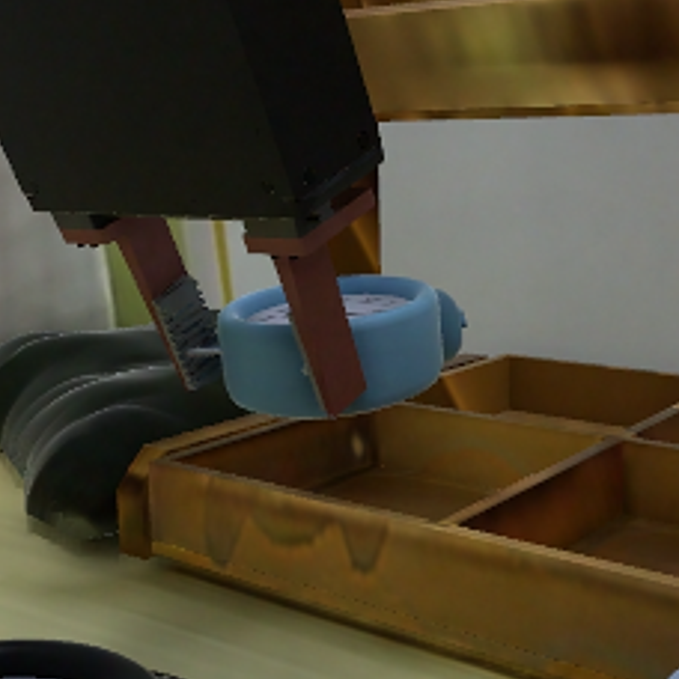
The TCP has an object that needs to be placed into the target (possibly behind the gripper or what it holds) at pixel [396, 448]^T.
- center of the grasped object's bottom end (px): (337, 388)
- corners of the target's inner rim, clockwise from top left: (169, 460), (368, 399), (609, 437), (437, 522)
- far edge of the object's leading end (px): (338, 361)
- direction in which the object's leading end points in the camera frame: [0.09, 0.97, 0.23]
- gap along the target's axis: 19.8 mm
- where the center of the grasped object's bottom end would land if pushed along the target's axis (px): (338, 436)
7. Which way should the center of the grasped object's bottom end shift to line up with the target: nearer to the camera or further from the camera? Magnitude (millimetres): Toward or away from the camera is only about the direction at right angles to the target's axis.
Hard to tell from this view: somewhere between 33.0 mm nearer and 15.0 mm nearer. A closer look or another angle would help.
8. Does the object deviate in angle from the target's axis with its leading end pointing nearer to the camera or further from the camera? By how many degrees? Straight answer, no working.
further, 4.8°
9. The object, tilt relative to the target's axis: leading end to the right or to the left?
right
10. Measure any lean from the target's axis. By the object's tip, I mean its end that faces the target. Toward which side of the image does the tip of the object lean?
Right
